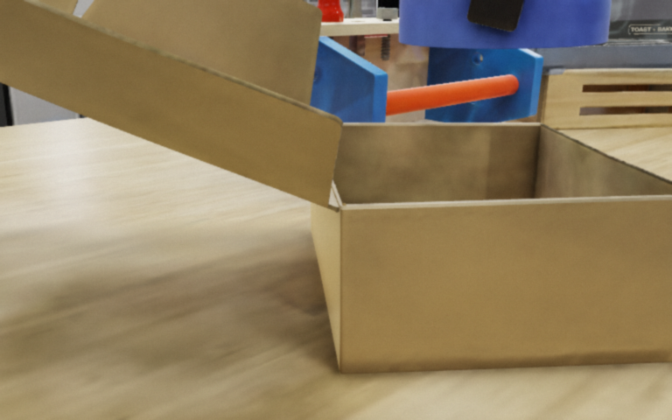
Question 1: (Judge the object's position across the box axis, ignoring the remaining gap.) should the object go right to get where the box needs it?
no

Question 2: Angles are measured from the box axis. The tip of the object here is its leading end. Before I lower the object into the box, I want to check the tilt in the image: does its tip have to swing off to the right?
No

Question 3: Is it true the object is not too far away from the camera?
No
